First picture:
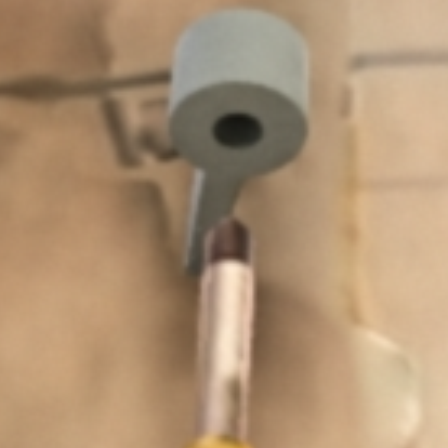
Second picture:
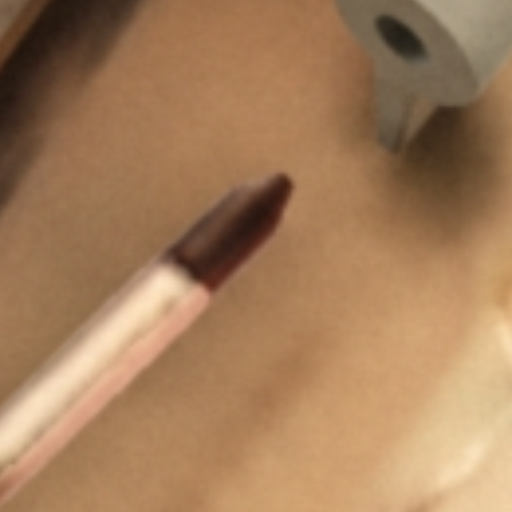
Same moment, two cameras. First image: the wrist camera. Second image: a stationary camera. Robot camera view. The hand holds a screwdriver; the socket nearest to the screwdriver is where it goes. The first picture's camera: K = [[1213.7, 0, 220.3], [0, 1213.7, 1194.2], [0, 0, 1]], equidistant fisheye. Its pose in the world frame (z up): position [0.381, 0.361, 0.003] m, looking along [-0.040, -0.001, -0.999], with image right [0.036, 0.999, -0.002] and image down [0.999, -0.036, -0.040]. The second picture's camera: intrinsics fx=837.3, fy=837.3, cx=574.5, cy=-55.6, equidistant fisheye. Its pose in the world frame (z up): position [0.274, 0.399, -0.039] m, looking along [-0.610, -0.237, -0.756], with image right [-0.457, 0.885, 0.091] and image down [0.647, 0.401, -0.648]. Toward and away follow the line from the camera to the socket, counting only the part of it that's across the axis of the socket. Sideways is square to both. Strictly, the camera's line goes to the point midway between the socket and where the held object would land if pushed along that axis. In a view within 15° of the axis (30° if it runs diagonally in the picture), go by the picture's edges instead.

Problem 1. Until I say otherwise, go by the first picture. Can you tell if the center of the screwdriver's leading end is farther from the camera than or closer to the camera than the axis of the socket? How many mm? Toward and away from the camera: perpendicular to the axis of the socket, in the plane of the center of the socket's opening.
Farther, 2.5 mm
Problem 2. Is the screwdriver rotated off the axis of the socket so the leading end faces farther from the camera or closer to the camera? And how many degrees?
Farther, 10 degrees
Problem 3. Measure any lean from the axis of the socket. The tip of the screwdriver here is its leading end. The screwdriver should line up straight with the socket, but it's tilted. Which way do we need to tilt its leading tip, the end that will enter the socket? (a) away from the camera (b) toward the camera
b
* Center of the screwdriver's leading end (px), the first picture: x=230, y=222
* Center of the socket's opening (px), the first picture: x=237, y=131
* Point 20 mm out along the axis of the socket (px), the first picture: x=233, y=221
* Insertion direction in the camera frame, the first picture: [0.03, -1.00, 0.04]
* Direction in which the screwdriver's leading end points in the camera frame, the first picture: [0.03, -0.98, 0.22]
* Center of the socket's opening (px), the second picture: x=401, y=40
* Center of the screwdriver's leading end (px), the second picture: x=286, y=180
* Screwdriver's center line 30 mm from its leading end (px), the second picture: x=51, y=406
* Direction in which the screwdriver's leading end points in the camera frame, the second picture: [0.49, -0.49, 0.72]
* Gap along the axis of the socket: 17.4 mm
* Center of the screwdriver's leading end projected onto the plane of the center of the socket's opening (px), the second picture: x=400, y=53
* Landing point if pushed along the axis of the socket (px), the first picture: x=234, y=144
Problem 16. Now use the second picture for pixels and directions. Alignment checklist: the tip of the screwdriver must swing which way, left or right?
left
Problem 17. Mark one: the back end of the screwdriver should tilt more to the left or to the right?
right
